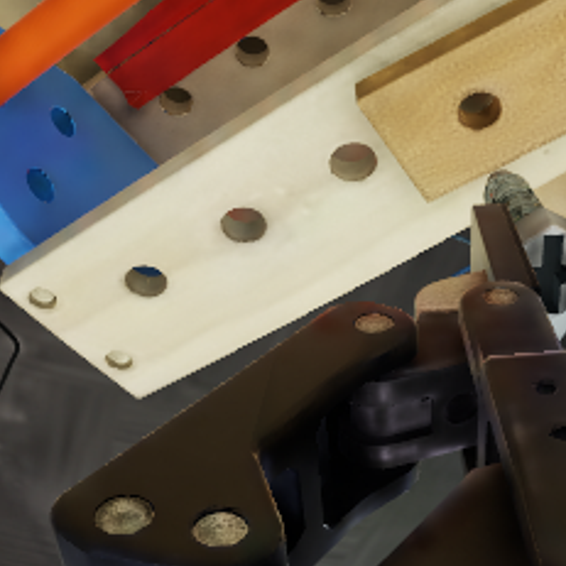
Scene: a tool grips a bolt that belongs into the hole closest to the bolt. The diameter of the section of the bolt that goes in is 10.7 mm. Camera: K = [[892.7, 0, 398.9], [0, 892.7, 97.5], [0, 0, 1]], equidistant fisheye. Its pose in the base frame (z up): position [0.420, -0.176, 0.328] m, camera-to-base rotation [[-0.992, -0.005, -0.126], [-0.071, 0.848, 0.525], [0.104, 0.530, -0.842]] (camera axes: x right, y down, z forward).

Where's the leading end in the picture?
(501, 183)
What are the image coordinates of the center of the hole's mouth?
(479, 111)
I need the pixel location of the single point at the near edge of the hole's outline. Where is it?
(473, 93)
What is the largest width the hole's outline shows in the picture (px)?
45 px
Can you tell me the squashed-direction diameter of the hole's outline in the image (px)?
37 px
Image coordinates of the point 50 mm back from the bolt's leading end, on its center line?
(549, 272)
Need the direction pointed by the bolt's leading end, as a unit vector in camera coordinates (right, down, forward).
[-0.08, -0.24, 0.97]
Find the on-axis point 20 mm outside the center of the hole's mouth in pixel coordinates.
(493, 154)
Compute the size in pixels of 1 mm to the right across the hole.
3.7
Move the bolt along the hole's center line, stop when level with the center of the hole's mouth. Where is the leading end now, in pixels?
(475, 103)
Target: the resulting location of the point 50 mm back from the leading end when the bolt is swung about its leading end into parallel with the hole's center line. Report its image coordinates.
(550, 338)
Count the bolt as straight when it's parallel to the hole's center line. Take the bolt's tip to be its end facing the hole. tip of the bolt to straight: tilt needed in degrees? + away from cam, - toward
-18°
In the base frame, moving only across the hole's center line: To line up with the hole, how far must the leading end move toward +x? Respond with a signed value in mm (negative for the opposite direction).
-1.6
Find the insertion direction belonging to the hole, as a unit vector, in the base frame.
[0.00, 0.00, -1.00]
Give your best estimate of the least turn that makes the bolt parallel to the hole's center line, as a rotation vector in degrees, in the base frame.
[-18, -3, 0]
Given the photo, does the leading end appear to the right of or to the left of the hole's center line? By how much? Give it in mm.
left, 0.5 mm
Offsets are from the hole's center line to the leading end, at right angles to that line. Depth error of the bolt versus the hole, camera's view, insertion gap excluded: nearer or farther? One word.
nearer
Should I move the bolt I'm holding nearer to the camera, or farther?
I should move it farther.
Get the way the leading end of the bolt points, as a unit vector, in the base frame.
[-0.05, 0.31, -0.95]
